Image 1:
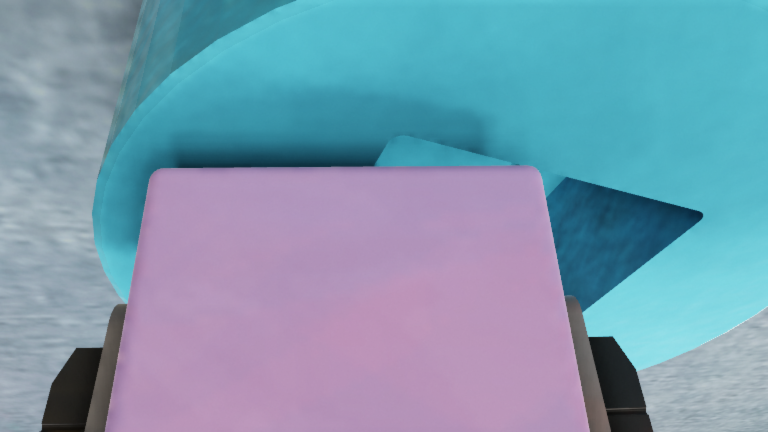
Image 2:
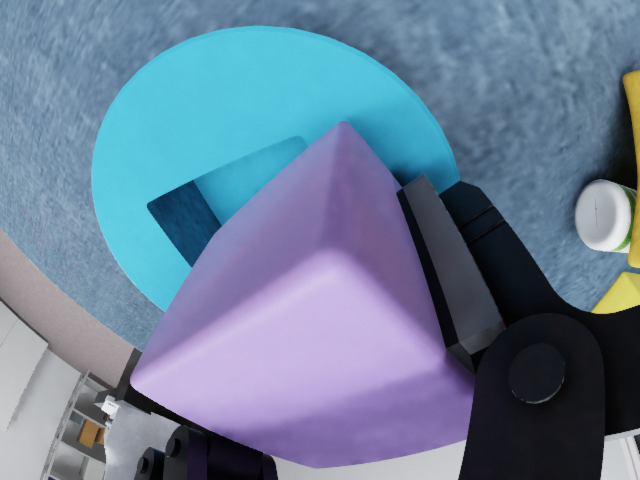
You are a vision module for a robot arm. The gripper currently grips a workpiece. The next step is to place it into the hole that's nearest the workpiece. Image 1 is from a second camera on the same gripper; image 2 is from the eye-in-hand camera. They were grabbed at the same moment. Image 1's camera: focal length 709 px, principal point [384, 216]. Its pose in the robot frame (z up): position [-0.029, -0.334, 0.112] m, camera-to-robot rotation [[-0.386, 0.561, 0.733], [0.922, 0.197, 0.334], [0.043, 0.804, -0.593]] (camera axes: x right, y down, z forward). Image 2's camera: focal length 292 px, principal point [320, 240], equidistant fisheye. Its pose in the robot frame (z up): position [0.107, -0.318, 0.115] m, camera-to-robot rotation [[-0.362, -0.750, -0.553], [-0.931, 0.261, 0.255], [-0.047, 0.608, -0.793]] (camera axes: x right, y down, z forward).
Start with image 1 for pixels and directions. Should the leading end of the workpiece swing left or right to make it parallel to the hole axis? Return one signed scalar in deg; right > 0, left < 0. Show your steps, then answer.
Leading end at [349, 260]
20 mm back along its center line: [350, 383]
If it were straight, that would be at [351, 379]
The difference has a component of 2.0 px left
At about 7.02 px/mm, that's 2.0 / 7.02 = 0.3 mm
Its tail end leans asin(0.3 / 20) = 1° that way, so its leading end points right
Answer: -1
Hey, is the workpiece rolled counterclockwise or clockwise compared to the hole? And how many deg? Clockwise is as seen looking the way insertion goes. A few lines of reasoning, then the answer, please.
Across its leading end, its midline runs from [189, 262] to [505, 258]
Matched to the hole, that would run from [188, 232] to [486, 283]
So it's rolled about 21° counterclockwise
Answer: counterclockwise, 21 degrees
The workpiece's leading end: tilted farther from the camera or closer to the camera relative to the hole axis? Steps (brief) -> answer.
Leading end at [349, 260]
20 mm back along its center line: [350, 383]
If it were straight, that would be at [351, 379]
The difference has a component of 3.9 px farther from the camera
At about 2.94 px/mm, that's 3.9 / 2.94 = 1.3 mm
Its tail end leans asin(1.3 / 20) = 4° that way, so its leading end points closer to the camera
Answer: closer
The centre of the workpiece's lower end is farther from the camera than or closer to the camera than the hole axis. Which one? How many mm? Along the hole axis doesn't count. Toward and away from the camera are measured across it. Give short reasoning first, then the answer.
Image 1: leading end at [349, 260], hole at [472, 274]
Image 2: leading end at [335, 247], hole at [257, 249]
Let g be the gap along the axis, d the offset away from image 1's camera, and s the offset to the right in image 1
s ≈ -20.3 mm
In image 1 it looks -4.6 mm out along the axis: 0.86 g + 0.51 d + 0.05 s = -4.6
In image 2 it looks 20.4 mm across the axis (right is positive): -0.94 d - 0.34 s = 20.4
Solving: g = 4.3 mm, d = -14.4 mm
Answer: closer, 14.4 mm
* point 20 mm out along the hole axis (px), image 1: [487, 380]
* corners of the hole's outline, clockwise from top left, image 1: [394, 132], [709, 213], [520, 360], [276, 324]
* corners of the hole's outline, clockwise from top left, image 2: [144, 204], [301, 133], [367, 290], [234, 318]
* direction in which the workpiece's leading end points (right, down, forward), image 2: [0.09, -0.56, 0.82]
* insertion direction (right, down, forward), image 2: [0.05, -0.61, 0.79]
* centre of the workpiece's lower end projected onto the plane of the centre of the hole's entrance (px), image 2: [335, 237]
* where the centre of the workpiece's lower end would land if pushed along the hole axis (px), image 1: [349, 237]
